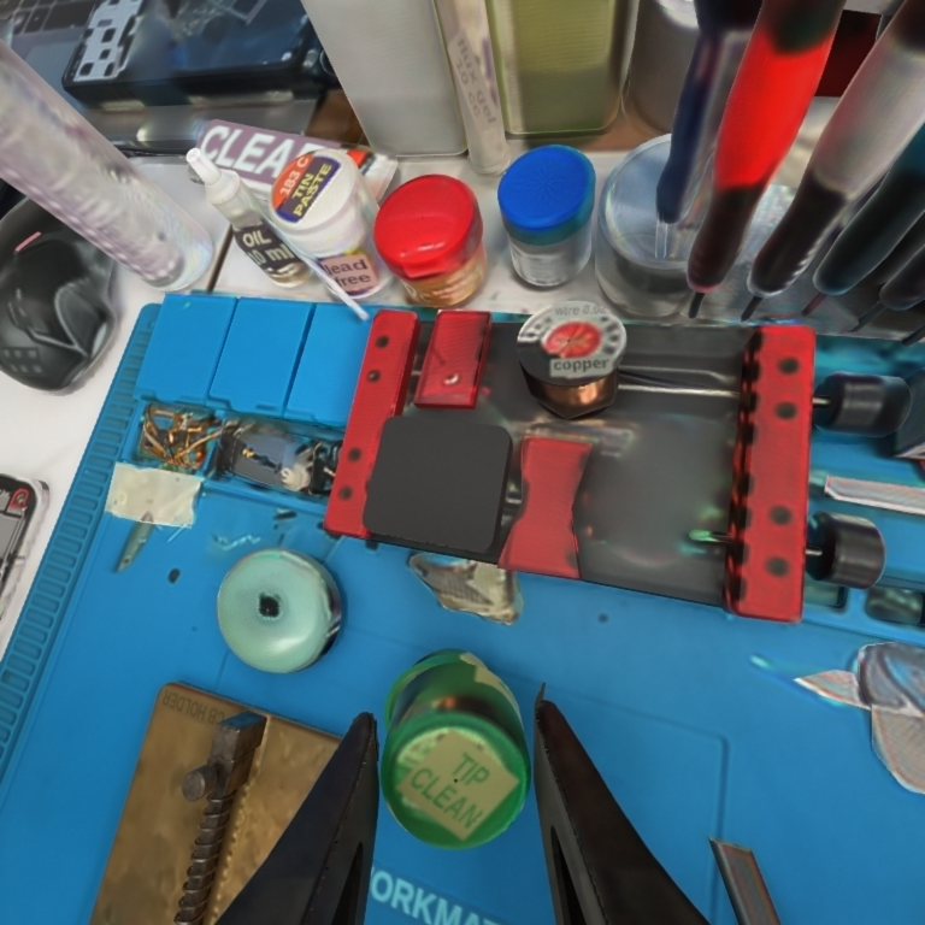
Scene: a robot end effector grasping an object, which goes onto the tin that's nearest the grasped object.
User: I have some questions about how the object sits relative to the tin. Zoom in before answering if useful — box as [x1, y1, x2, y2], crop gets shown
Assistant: [330, 550, 660, 880]
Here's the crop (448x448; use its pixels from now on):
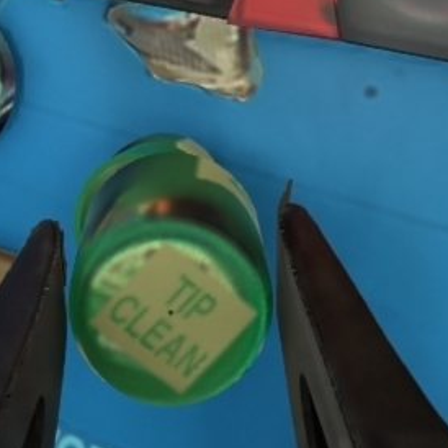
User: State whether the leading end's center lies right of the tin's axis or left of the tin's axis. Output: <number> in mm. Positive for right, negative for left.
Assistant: 10.9
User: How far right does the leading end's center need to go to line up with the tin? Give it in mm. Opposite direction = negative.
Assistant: -10.9
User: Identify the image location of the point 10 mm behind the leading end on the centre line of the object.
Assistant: (171, 279)
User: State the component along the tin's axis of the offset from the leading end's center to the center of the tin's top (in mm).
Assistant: 14.3
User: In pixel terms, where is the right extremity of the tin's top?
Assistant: (203, 231)
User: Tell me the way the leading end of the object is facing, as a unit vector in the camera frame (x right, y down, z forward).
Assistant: [-0.01, -0.01, 1.00]
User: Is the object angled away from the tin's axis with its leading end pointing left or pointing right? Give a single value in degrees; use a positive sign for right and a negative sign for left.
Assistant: -14
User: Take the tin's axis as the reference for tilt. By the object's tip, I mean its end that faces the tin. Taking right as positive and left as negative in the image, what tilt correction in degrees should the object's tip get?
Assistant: 14°
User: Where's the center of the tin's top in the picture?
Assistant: (136, 226)
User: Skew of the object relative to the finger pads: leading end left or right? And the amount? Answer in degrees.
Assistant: 0 degrees
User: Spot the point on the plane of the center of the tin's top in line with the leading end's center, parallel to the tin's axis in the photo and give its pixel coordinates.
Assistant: (190, 216)
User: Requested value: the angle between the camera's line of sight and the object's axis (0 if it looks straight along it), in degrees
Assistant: 31
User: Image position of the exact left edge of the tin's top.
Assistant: (73, 221)
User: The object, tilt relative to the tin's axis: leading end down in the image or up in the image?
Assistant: Up
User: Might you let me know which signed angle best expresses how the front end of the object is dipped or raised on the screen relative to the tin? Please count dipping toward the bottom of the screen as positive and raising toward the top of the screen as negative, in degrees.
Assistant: -15°
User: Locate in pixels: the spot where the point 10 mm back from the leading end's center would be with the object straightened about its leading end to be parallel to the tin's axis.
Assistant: (154, 260)
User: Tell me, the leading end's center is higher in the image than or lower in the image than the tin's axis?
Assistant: Higher
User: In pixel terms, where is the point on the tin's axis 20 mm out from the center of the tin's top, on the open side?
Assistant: (98, 261)
